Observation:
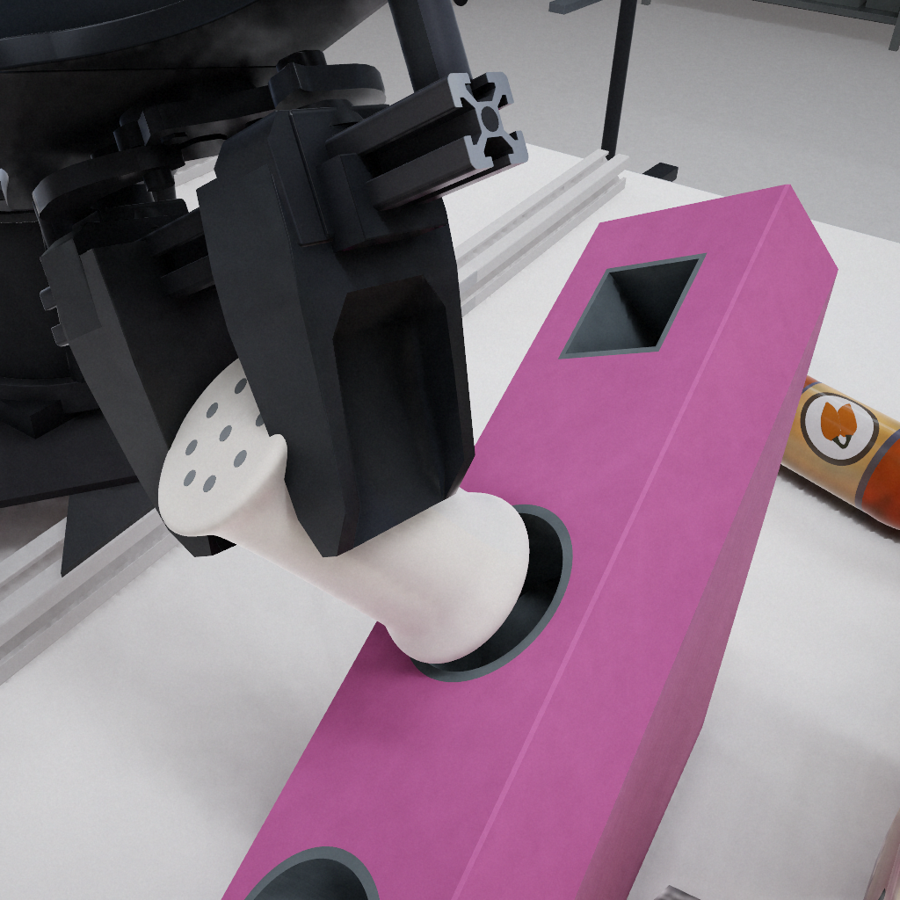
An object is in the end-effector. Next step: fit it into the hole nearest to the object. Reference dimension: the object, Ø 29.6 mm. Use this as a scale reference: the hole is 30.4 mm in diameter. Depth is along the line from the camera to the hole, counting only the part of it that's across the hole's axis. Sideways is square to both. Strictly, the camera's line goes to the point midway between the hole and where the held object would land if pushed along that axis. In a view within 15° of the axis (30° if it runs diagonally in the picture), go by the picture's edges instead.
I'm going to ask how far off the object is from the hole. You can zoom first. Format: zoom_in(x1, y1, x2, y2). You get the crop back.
zoom_in(230, 300, 730, 800)
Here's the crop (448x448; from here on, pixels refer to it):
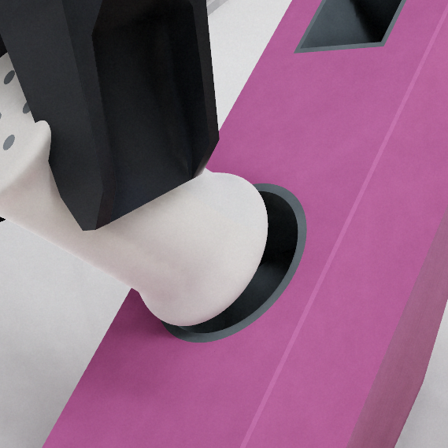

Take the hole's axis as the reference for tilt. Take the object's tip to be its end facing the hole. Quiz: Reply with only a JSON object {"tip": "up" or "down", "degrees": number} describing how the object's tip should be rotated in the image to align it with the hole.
{"tip": "down", "degrees": 8}

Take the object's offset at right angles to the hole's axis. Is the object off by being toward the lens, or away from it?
Away from the lens, 1 mm.

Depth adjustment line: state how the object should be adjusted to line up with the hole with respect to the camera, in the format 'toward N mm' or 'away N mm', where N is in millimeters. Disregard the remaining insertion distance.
toward 1 mm

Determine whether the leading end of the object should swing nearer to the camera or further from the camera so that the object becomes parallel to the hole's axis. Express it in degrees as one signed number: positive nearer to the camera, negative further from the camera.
4

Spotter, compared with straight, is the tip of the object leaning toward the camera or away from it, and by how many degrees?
Away from the camera, 4°
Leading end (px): (205, 250)
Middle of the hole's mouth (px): (228, 259)
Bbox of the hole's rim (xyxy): [163, 191, 297, 332]
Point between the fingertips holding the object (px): (86, 200)
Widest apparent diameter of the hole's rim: 165 px
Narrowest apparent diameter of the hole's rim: 104 px
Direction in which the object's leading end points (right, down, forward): [0.65, 0.48, 0.59]
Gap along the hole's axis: 4 mm
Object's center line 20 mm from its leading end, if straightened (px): (136, 188)
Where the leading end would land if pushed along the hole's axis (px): (218, 262)
